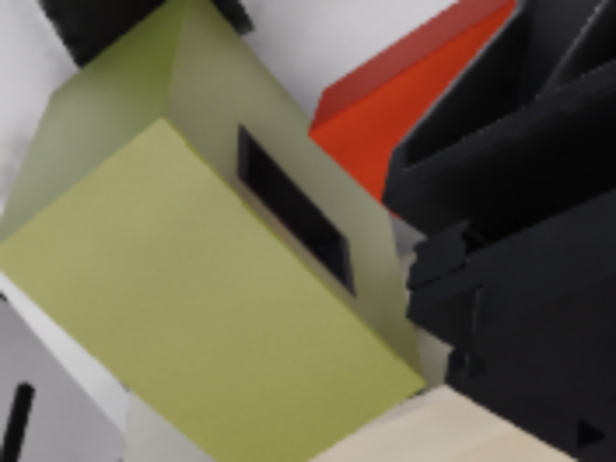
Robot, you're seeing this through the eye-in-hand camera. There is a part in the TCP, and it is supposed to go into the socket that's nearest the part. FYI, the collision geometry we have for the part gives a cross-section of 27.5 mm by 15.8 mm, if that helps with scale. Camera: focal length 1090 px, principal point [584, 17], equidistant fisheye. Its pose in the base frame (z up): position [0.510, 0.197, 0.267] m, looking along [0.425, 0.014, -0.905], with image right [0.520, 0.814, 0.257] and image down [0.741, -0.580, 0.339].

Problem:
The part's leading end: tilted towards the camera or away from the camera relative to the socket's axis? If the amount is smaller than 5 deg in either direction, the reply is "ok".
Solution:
away
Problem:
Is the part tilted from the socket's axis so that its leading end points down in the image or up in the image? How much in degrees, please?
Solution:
3 deg up
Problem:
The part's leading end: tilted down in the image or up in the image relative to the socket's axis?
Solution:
up
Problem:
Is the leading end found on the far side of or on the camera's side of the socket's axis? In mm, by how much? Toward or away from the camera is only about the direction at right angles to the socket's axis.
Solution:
Hard to tell from this view: probably between 7.0 mm to the camera's side and 5.0 mm to the far side. A closer look or another angle would help.
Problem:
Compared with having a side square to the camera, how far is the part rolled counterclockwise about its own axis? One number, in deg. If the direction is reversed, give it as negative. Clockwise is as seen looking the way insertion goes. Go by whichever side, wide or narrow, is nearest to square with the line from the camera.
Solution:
26
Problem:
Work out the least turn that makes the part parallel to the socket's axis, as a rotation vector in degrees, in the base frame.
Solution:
[-19, 0, -5]
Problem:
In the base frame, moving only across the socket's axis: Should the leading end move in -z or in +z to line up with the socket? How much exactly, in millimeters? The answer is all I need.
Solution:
2.3 mm -z
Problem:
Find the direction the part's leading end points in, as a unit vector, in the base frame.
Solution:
[0.08, -0.94, -0.32]
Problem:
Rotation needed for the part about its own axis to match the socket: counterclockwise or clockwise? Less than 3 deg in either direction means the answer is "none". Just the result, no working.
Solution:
none
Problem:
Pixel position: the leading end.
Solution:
[358, 155]
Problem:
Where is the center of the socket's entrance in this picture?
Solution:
[296, 210]
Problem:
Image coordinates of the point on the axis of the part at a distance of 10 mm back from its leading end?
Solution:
[393, 133]
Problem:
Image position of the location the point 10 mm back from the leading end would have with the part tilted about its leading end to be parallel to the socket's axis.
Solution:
[396, 128]
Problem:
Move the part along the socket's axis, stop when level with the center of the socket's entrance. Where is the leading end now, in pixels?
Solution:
[287, 206]
